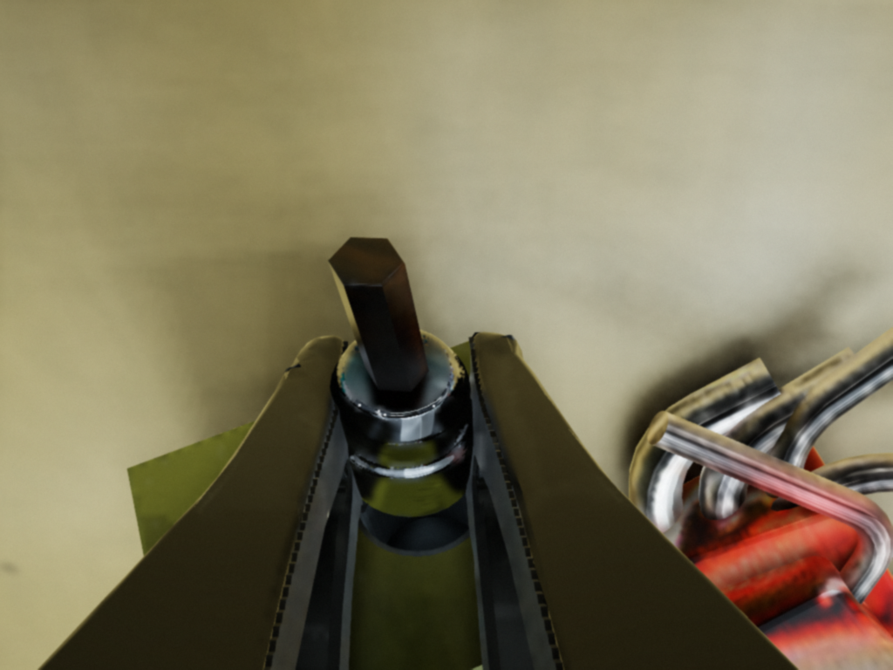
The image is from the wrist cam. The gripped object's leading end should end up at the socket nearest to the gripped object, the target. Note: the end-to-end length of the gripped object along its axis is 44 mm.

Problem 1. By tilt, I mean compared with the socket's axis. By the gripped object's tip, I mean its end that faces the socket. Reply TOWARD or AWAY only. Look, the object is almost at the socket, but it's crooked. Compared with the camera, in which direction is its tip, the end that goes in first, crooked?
AWAY

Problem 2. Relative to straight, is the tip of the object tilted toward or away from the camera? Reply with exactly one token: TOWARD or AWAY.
AWAY

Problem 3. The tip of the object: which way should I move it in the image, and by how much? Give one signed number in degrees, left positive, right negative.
-2°

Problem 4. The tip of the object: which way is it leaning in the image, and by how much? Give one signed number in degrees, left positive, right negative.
2°
